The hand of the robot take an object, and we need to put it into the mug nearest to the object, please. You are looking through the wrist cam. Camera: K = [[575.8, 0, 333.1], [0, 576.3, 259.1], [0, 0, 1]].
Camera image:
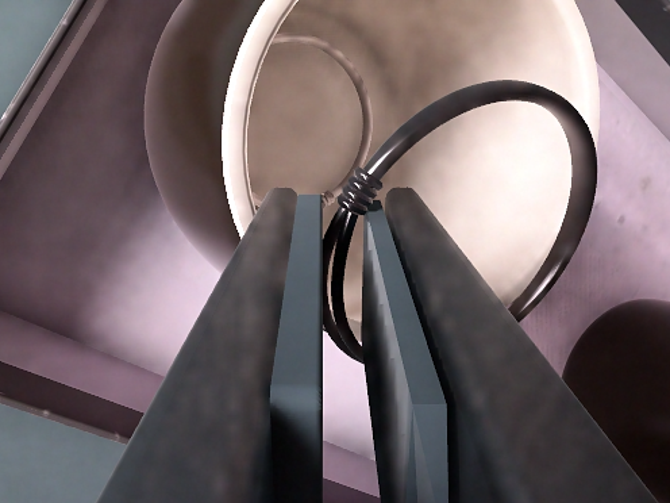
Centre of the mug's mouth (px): (437, 149)
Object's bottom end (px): (453, 240)
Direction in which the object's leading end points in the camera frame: [-0.46, -0.50, 0.73]
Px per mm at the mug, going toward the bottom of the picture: 6.2
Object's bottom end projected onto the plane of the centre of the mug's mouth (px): (401, 218)

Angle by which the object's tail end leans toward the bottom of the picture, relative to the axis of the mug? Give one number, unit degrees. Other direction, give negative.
+13

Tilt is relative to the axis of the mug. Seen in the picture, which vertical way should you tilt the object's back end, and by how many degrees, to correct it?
Up, 13°

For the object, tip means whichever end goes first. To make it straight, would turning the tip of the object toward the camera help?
No

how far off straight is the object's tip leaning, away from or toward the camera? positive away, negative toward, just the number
-11°

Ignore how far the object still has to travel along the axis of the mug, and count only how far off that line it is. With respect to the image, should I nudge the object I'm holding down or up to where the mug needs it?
up

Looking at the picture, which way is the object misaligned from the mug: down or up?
Down

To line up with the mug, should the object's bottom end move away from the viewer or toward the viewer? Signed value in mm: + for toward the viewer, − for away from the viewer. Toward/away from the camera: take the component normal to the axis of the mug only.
-2.8

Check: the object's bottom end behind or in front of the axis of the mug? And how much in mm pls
In front, 2.8 mm
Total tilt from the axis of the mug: 17°
